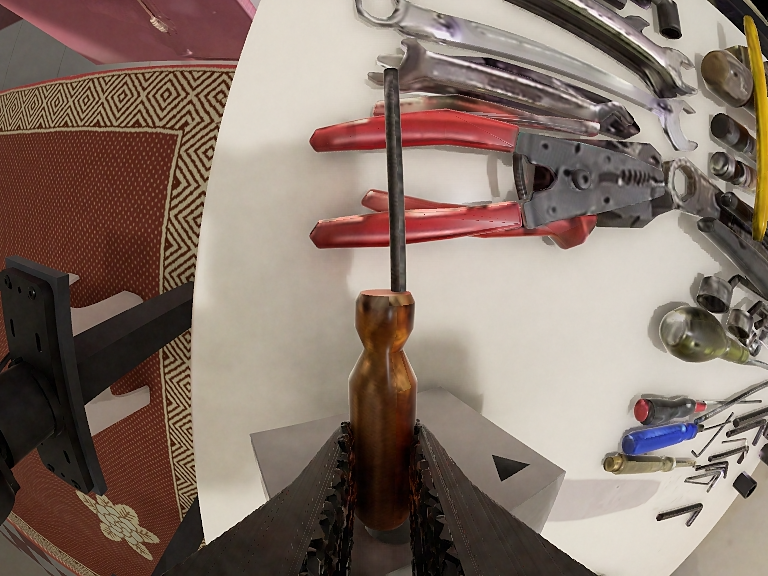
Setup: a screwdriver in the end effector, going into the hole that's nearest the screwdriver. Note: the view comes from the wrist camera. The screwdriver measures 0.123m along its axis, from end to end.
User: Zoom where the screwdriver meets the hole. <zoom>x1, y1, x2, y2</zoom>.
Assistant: <zoom>210, 236, 550, 576</zoom>
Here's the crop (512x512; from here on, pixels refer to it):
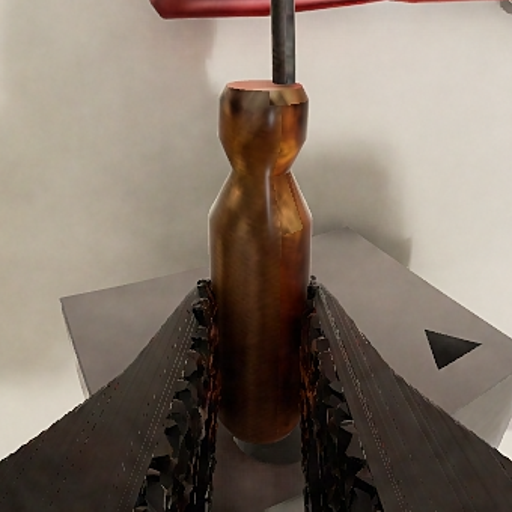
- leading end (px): (259, 419)
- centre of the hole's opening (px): (277, 429)
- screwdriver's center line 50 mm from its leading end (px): (261, 189)
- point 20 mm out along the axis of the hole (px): (280, 363)
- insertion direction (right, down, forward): [-0.01, 0.97, 0.23]
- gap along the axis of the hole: 3.7 mm
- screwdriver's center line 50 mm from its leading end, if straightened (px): (260, 202)
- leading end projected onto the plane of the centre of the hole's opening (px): (259, 430)
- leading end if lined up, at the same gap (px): (278, 418)
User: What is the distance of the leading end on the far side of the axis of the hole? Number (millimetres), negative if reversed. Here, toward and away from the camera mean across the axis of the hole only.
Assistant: -0.3
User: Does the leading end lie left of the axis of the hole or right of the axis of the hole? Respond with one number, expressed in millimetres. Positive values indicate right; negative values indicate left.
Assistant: -3.8
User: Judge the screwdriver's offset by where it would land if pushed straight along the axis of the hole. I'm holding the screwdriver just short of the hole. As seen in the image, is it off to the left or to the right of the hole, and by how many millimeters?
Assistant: To the left, 3.8 mm
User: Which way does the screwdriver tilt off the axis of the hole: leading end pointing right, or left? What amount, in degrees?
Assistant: 0 deg
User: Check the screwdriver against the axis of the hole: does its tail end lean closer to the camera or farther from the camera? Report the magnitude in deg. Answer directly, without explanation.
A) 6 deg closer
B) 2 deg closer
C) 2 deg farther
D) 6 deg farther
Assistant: D
